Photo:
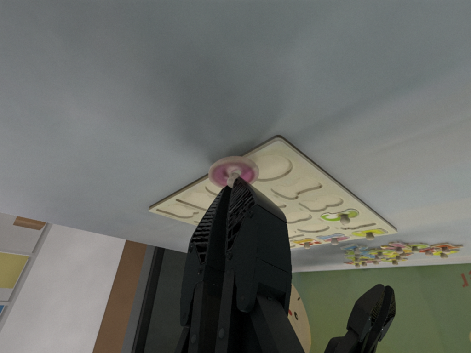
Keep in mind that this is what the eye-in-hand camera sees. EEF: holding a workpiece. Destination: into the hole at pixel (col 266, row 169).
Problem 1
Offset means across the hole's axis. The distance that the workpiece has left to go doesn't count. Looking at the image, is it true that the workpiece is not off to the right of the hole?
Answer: Yes

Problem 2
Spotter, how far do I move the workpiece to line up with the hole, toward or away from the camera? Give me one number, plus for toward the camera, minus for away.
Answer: -6 mm

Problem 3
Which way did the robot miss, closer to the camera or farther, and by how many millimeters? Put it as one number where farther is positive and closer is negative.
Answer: -6 mm

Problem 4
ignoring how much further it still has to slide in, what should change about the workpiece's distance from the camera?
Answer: make it farther

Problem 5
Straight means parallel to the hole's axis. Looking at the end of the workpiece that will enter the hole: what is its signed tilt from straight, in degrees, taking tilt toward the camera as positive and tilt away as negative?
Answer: -7°

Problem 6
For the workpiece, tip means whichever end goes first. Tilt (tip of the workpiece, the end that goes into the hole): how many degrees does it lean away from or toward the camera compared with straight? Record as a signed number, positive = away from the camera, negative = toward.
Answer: 7°

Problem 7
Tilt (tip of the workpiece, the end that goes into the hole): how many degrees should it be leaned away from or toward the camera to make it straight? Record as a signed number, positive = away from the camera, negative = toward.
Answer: -7°
